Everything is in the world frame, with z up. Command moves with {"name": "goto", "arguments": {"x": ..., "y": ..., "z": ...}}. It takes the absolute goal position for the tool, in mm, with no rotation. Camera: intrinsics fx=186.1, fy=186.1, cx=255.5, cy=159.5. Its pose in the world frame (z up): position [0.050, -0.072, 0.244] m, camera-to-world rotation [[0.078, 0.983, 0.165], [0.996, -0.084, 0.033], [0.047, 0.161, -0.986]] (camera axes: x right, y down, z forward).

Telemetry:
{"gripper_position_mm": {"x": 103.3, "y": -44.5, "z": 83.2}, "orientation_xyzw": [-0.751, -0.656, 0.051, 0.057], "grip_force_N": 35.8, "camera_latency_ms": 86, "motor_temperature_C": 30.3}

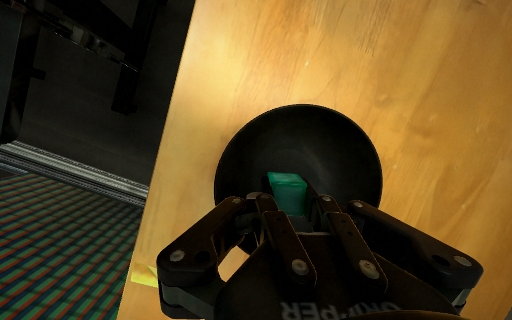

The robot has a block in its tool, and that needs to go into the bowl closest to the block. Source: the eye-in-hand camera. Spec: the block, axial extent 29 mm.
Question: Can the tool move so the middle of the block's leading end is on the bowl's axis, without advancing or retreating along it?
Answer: {"name": "goto", "arguments": {"x": 114.2, "y": -24.1, "z": 83.2}}
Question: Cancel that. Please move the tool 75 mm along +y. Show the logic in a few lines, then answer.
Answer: Now at {"x": 103.3, "y": -44.5, "z": 83.2}
Move by {"x": 0.0, "y": 75.0, "z": 0.0}
x: 103.3 + 0.0 = 103.3
y: -44.5 + 75.0 = 30.5
z: 83.2 + 0.0 = 83.2
Final answer: {"name": "goto", "arguments": {"x": 103.3, "y": 30.5, "z": 83.2}}
